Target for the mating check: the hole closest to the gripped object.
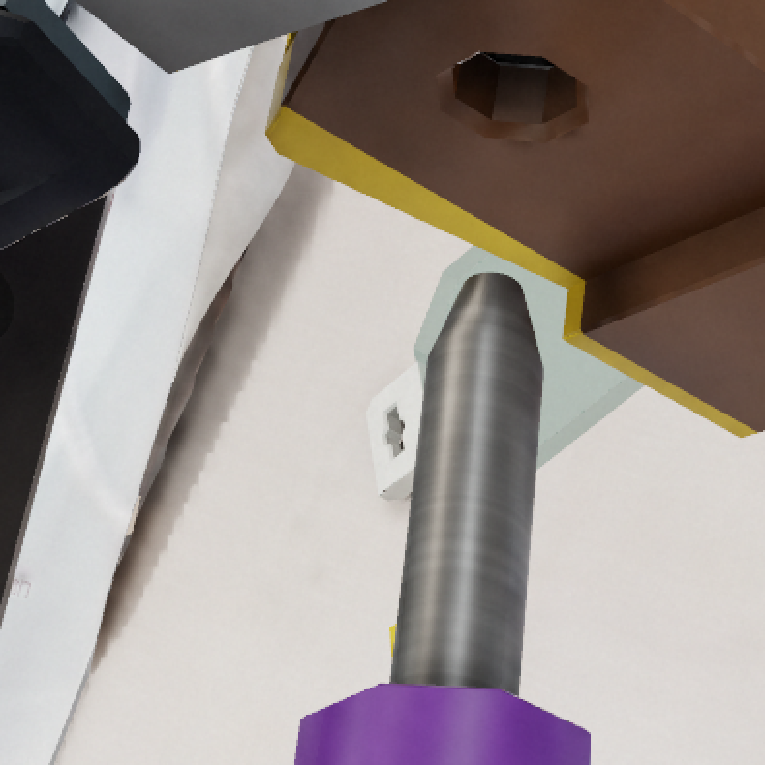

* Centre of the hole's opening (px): (513, 97)
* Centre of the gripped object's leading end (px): (493, 286)
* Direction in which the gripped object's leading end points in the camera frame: [0.06, -0.79, 0.60]
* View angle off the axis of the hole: 56°

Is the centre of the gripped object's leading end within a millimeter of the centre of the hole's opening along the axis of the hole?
No
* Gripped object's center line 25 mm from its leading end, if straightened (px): (439, 678)
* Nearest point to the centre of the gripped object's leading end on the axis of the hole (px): (497, 212)
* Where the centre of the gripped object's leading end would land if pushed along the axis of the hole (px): (508, 175)

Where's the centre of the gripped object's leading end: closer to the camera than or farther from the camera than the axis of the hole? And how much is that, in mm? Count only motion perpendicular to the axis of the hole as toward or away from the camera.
Farther, 9 mm

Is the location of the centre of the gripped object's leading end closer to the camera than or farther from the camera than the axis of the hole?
Farther

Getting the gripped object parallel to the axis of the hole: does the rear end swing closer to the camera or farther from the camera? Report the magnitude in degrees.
Farther, 7°

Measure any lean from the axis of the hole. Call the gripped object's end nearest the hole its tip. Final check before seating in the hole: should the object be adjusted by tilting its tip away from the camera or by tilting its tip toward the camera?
It should be adjusted by tilting its tip 7° toward the camera.
